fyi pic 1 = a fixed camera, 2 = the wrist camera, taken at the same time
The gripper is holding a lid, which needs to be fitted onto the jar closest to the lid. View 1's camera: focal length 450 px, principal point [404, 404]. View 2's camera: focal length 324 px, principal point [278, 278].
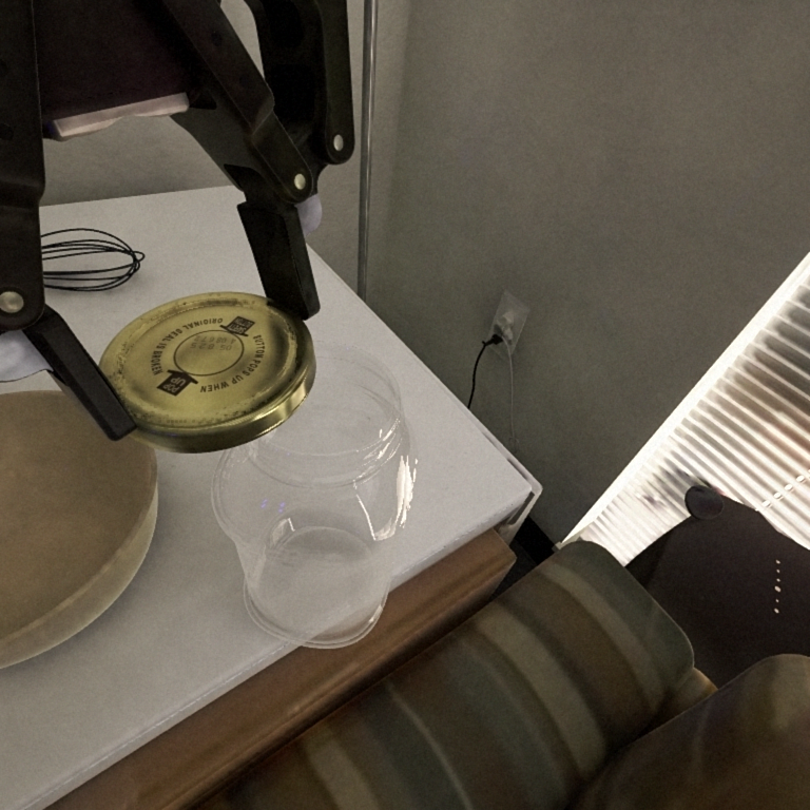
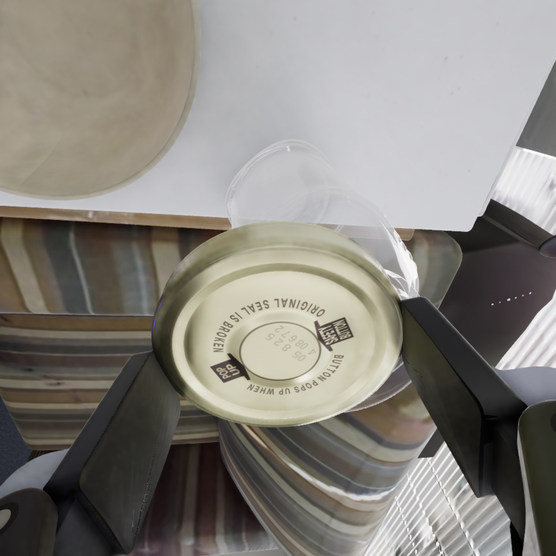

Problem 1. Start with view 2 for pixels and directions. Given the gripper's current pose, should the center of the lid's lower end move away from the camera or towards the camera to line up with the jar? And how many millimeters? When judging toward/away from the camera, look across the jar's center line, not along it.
away, 29.8 mm
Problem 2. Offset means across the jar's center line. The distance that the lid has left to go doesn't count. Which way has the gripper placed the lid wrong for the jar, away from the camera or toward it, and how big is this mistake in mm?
Toward the camera, 29.8 mm.
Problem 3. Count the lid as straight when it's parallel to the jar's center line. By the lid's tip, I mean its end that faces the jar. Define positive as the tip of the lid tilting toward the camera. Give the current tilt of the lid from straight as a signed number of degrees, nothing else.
-2
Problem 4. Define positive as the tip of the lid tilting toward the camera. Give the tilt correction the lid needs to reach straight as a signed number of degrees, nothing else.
2
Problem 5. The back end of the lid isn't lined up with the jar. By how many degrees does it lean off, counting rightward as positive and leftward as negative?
-5°
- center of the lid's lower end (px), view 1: [217, 372]
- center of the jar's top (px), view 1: [321, 391]
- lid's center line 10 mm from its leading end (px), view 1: [208, 351]
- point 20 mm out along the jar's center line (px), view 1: [321, 347]
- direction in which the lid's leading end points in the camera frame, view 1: [-0.06, 0.65, 0.76]
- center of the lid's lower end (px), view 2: [278, 328]
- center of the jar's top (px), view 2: [353, 364]
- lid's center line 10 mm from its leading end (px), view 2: [280, 354]
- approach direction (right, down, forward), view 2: [-0.12, -0.54, 0.83]
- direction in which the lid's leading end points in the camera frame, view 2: [-0.03, -0.54, 0.84]
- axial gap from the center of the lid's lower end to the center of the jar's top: 4.5 mm
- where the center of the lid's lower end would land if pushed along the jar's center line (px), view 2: [277, 318]
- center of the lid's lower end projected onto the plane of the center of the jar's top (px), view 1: [219, 381]
